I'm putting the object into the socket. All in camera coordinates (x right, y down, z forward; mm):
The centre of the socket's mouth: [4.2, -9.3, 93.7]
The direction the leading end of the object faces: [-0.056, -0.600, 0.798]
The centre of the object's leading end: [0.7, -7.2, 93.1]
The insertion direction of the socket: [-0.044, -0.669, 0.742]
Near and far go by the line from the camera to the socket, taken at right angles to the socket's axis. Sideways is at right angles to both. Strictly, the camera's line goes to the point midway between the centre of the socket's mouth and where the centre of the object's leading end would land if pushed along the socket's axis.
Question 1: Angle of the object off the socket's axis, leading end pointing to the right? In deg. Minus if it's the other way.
-1

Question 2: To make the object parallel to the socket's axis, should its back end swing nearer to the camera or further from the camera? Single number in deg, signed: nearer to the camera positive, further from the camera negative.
-5

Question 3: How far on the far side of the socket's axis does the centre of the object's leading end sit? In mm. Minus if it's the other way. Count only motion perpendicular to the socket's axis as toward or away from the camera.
0.7

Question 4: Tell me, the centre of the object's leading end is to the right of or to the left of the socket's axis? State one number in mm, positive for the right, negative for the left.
-3.7
